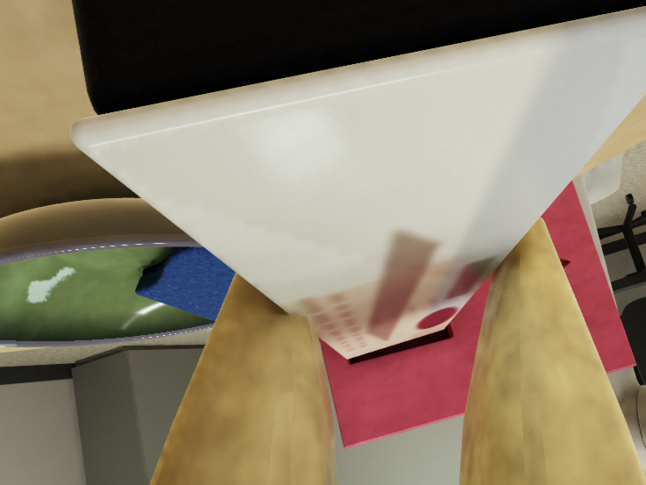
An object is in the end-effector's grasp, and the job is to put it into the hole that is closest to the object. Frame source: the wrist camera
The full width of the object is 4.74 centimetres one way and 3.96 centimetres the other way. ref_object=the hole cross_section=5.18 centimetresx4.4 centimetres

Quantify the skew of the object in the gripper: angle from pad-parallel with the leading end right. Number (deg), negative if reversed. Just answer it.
-1
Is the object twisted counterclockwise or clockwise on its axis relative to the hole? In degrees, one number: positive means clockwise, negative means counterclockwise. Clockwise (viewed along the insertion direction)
-3
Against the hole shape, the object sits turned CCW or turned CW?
CCW
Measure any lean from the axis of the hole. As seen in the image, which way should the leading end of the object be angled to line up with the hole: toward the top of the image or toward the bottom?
top
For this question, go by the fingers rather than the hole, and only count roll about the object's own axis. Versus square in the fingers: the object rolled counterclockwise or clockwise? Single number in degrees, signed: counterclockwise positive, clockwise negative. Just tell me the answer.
+18
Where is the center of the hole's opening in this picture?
[390, 306]
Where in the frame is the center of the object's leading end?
[384, 304]
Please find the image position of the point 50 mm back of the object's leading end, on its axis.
[382, 271]
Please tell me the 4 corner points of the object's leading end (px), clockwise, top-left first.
[324, 280], [419, 254], [444, 329], [346, 359]
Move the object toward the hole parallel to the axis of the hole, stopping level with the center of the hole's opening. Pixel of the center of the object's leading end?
[384, 306]
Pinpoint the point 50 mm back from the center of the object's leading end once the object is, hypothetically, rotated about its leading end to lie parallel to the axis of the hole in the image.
[380, 279]
